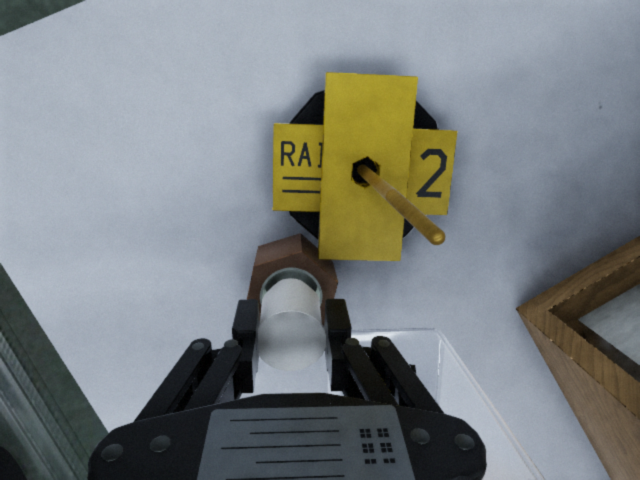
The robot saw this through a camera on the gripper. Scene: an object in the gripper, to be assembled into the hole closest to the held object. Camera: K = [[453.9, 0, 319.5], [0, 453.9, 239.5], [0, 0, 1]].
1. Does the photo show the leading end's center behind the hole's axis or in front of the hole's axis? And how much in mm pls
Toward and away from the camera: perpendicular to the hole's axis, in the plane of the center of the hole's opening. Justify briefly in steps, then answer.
Leading end at (290, 303), hole at (291, 297)
Gap along the axis ≈ 6.0 mm
Pushed straight in, it lands at (290, 298)
Its miss has a component of 1.0 px away from the viewer
Scale that way ≈ 2.2 px/mm
Offset = 1.0 / 2.2 = 0.5 mm
So: Behind, 0.5 mm
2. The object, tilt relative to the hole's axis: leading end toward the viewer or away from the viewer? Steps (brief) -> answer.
If it were straight, the object would be seen about 24° from end-on
It's seen about 31° from end-on
Its back end leans 31 - 24 = 7° away from the viewer, so its leading end points toward the viewer
So: Toward
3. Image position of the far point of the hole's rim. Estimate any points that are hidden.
(291, 323)
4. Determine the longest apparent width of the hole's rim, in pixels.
57 px
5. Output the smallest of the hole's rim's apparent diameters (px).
53 px
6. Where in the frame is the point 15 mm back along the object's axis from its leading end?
(290, 324)
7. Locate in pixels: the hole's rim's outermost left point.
(262, 297)
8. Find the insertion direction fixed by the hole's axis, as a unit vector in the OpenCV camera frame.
[-0.06, -0.28, 0.96]
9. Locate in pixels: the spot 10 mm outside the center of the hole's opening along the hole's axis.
(291, 307)
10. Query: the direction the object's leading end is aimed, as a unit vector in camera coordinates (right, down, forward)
[-0.06, -0.39, 0.92]
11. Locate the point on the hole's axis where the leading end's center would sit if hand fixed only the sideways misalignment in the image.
(291, 302)
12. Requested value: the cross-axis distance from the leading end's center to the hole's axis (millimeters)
0.5 mm
